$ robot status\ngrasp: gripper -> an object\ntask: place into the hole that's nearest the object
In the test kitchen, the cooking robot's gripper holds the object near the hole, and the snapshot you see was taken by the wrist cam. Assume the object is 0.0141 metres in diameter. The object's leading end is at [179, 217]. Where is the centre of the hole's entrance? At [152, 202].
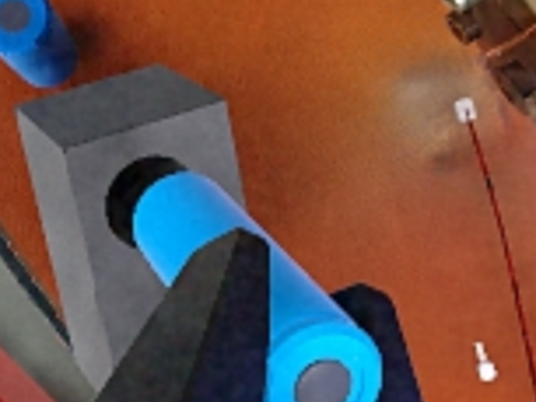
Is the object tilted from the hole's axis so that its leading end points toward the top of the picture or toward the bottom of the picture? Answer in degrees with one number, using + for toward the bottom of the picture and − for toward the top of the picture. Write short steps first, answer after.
Leading end at [179, 217]
50 mm back along its center line: [324, 389]
If it were straight, that would be at [351, 359]
The difference has a component of 26.1 px toward the bottom of the picture
At about 8.96 px/mm, that's 26.1 / 8.96 = 2.9 mm
Its rear end leans asin(2.9 / 50) = 3° that way, so its leading end points toward the top of the picture
=> -3

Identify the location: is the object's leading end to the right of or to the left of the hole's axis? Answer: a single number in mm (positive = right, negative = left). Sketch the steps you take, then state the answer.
Leading end at [179, 217], hole at [152, 202]
Gap along the axis ≈ 22.5 mm
Pushed straight in, it lands at [128, 176]
Its miss has a component of 23.3 px left
Scale that way ≈ 5.92 px/mm
Offset = 23.3 / 5.92 = 3.9 mm
=> -3.9

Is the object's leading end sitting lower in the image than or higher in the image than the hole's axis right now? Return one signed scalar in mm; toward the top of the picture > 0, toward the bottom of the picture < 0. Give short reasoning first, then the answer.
Leading end at [179, 217], hole at [152, 202]
Gap along the axis ≈ 22.5 mm
Pushed straight in, it lands at [128, 176]
Its miss has a component of 29.3 px toward the top of the picture
Scale that way ≈ 5.97 px/mm
Offset = 29.3 / 5.97 = 4.9 mm
=> 4.9

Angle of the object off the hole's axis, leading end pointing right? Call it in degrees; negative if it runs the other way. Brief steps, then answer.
Leading end at [179, 217]
50 mm back along its center line: [324, 389]
If it were straight, that would be at [351, 359]
The difference has a component of 26.2 px left
At about 8.68 px/mm, that's 26.2 / 8.68 = 3.0 mm
Its rear end leans asin(3.0 / 50) = 3° that way, so its leading end points right
=> 3

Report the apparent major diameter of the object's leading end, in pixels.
99

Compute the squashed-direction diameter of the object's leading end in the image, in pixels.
87

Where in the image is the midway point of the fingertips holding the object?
[279, 267]

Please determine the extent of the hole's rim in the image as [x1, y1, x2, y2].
[105, 155, 197, 249]

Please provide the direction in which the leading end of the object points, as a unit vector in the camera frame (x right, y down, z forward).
[-0.31, -0.24, 0.92]

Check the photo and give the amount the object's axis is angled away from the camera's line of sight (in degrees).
28

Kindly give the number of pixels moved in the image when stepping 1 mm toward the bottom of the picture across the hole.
5.9

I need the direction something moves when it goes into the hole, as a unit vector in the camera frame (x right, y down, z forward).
[-0.36, -0.18, 0.91]
